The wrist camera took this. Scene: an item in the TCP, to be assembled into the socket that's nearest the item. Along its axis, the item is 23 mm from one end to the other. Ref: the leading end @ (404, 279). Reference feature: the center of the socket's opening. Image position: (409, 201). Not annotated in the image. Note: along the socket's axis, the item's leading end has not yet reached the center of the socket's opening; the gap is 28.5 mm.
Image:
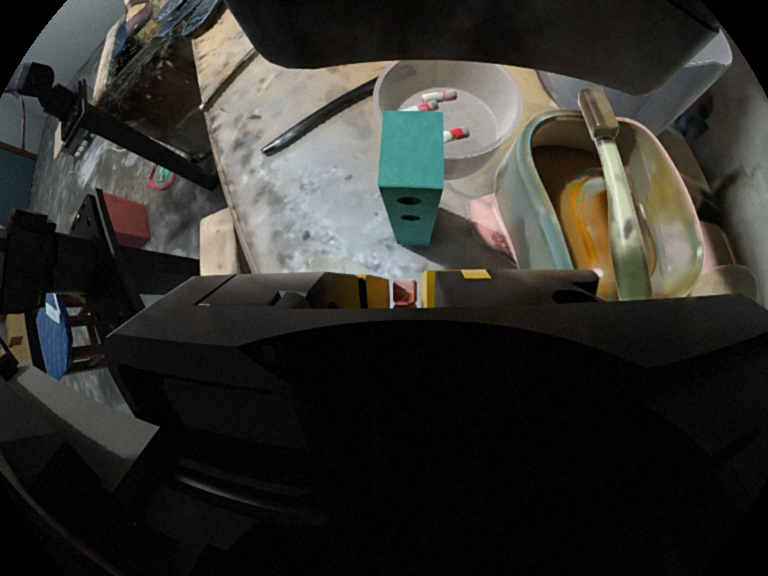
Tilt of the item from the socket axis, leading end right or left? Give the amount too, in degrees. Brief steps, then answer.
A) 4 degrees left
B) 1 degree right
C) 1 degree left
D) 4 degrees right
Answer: Leading end at (404, 279)
10 mm back along its center line: (405, 308)
If it were straight, that would be at (403, 309)
The difference has a component of 2.0 px right
At about 2.93 px/mm, that's 2.0 / 2.93 = 0.7 mm
Its back end leans asin(0.7 / 10) = 4° that way, so its leading end points left
So: A

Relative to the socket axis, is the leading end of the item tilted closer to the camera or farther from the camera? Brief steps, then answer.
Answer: If it were straight, the item would be seen about 87° from end-on
It's seen about 93° from end-on
Its back end leans 93 - 87 = 6° farther from the camera, so its leading end points closer to the camera
So: Closer

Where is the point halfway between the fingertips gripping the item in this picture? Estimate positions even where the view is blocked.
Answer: (405, 293)

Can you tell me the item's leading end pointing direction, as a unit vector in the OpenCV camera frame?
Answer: [-0.02, -1.00, -0.08]

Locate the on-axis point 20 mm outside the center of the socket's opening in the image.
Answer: (406, 255)

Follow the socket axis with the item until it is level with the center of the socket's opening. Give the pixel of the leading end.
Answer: (409, 199)

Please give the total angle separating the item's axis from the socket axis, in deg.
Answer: 7 degrees
